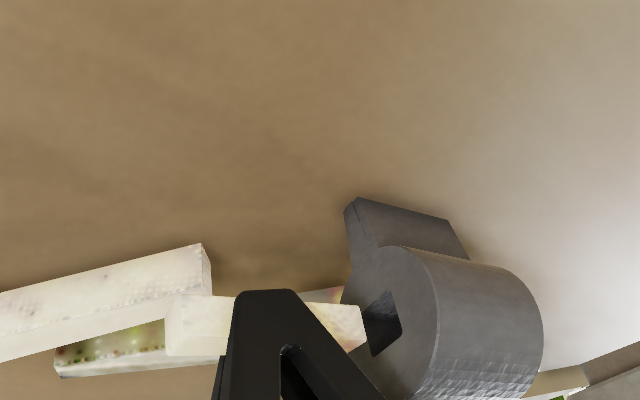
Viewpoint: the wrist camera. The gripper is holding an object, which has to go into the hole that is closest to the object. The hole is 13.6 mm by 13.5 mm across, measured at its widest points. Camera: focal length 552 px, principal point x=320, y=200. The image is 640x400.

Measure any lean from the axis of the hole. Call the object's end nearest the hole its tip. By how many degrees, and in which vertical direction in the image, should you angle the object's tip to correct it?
4° down
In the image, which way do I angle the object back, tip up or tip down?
Tip down
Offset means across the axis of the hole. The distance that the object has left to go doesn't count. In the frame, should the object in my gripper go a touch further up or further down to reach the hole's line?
up
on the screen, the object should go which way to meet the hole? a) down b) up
b
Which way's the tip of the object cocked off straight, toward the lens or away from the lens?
Toward
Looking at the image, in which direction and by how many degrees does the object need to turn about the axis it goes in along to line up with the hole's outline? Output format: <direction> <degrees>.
counterclockwise 4
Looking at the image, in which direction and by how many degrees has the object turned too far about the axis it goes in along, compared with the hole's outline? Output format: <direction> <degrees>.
clockwise 4
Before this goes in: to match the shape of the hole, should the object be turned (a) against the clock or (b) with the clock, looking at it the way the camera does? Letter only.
a
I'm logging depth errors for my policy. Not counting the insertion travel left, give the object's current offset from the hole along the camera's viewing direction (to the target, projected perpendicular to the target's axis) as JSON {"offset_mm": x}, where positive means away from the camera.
{"offset_mm": 1.3}
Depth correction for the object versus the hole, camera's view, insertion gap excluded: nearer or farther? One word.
nearer
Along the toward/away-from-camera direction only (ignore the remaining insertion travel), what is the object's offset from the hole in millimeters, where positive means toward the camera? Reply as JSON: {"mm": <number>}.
{"mm": -1.3}
